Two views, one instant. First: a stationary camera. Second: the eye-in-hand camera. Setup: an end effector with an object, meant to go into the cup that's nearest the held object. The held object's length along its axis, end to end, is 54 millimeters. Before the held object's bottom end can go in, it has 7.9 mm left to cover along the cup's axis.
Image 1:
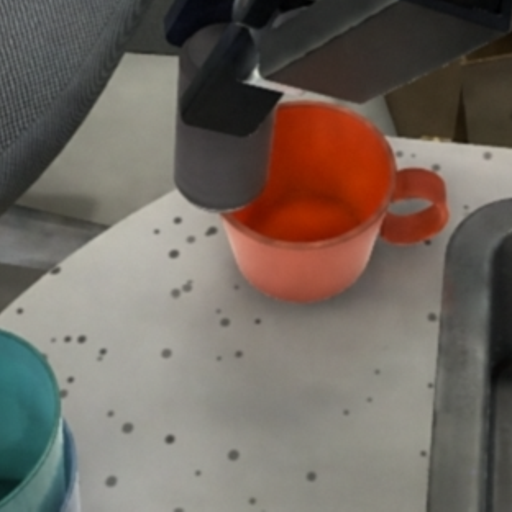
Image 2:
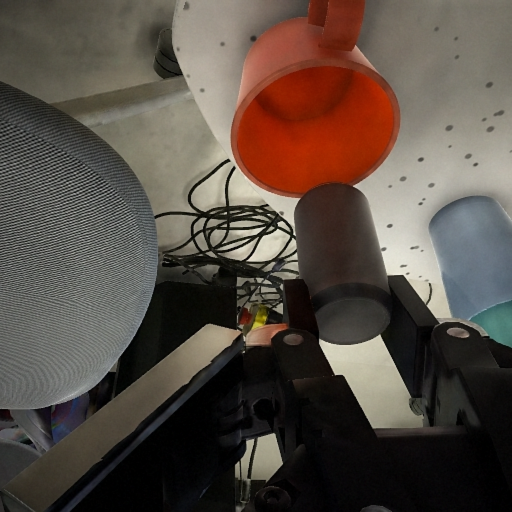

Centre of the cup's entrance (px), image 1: x=303, y=169
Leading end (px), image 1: x=220, y=182
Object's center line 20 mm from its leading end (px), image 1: x=224, y=136
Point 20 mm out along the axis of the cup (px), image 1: x=304, y=128
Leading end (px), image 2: x=330, y=207
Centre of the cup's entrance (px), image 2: x=315, y=138
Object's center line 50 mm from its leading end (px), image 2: x=348, y=312
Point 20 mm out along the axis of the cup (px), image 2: x=324, y=177
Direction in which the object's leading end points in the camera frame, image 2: [-0.01, -0.71, 0.71]
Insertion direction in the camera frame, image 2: [-0.08, -0.77, 0.63]
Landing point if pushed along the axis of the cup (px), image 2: x=327, y=192
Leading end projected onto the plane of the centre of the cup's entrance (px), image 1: x=221, y=198

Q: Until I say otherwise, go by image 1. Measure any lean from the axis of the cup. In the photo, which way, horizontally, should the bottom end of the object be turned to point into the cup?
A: Right

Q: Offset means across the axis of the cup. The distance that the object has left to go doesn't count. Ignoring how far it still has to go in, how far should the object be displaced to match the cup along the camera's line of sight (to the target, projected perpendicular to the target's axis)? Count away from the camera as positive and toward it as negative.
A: +9 mm

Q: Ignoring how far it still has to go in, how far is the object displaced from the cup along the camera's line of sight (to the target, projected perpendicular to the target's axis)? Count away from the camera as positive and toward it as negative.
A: -9 mm

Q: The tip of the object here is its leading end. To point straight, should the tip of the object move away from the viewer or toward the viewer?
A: away
